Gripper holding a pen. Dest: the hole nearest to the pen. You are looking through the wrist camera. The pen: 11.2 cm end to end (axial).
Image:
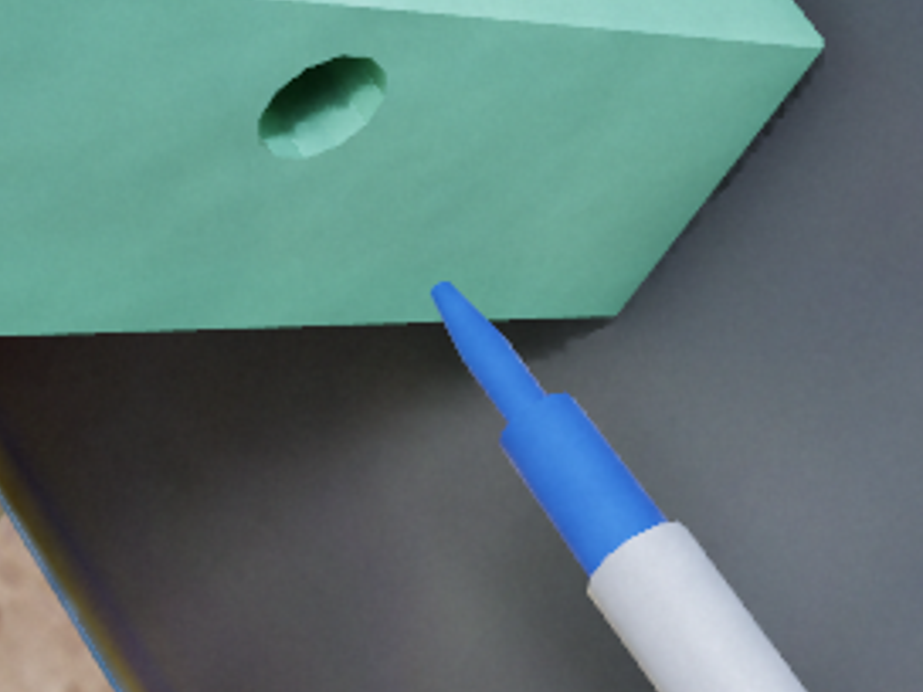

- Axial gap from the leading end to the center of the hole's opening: 11 mm
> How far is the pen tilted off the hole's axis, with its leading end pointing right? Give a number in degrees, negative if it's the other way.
-1
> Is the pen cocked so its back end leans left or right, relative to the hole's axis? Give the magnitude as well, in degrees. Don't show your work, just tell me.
Right, 1°
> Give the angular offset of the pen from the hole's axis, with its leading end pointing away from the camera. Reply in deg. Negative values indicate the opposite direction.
-1
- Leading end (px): (440, 288)
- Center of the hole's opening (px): (322, 107)
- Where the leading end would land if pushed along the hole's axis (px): (333, 133)
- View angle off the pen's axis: 62°
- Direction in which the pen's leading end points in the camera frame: [-0.58, -0.77, 0.25]
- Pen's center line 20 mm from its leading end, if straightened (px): (650, 595)
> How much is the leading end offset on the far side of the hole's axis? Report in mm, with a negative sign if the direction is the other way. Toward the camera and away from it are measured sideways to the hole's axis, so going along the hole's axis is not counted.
2
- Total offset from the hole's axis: 3 mm
